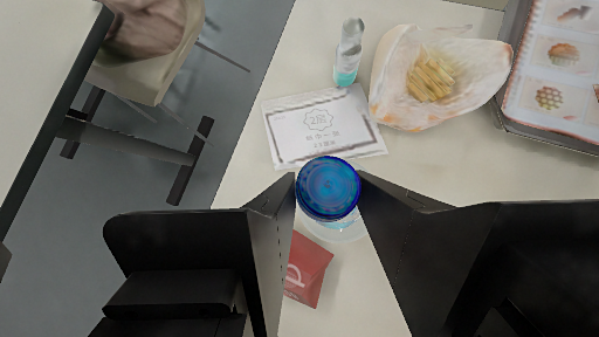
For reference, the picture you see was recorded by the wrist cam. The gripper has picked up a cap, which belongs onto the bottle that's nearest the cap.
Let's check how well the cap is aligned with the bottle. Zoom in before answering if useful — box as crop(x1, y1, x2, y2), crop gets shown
crop(270, 100, 400, 230)
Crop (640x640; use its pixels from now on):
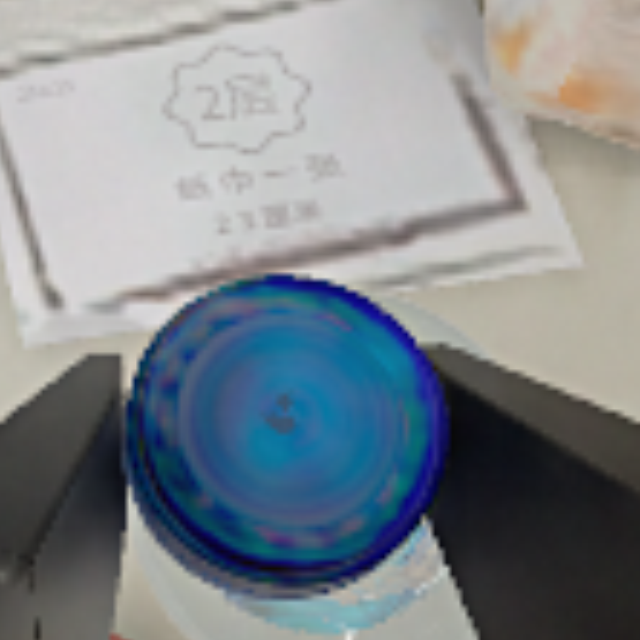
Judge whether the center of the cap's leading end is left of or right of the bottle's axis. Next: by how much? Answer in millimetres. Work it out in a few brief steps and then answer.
Leading end at (270, 452), bottle at (357, 489)
Gap along the axis ≈ 9.6 mm
Pushed straight on, it lands at (269, 453)
Its miss has a component of 86.7 px left
Scale that way ≈ 8.43 px/mm
Offset = 86.7 / 8.43 = 10.3 mm
Final answer: 10.3 mm left
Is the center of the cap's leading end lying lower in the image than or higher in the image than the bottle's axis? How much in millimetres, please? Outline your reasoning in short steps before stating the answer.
Leading end at (270, 452), bottle at (357, 489)
Gap along the axis ≈ 9.6 mm
Pushed straight on, it lands at (269, 453)
Its miss has a component of 36.1 px up in the image
Scale that way ≈ 8.32 px/mm
Offset = 36.1 / 8.32 = 4.3 mm
Final answer: 4.3 mm higher
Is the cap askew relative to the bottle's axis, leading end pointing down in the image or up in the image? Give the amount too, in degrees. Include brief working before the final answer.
Leading end at (270, 452)
10 mm back along its center line: (281, 431)
If it were straight, that would be at (271, 452)
The difference has a component of 20.9 px up in the image
At about 9.84 px/mm, that's 20.9 / 9.84 = 2.1 mm
Its rear end leans asin(2.1 / 10) = 12° that way, so its leading end points down in the image
Final answer: 12° down
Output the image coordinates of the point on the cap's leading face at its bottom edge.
(276, 601)
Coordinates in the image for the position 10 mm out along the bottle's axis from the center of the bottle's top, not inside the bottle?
(366, 492)
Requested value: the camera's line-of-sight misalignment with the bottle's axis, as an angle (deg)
6
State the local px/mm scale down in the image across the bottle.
8.4
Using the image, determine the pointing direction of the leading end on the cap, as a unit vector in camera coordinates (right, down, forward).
[0.01, 0.34, 0.94]
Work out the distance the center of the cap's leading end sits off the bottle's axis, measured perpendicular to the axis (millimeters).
11.2
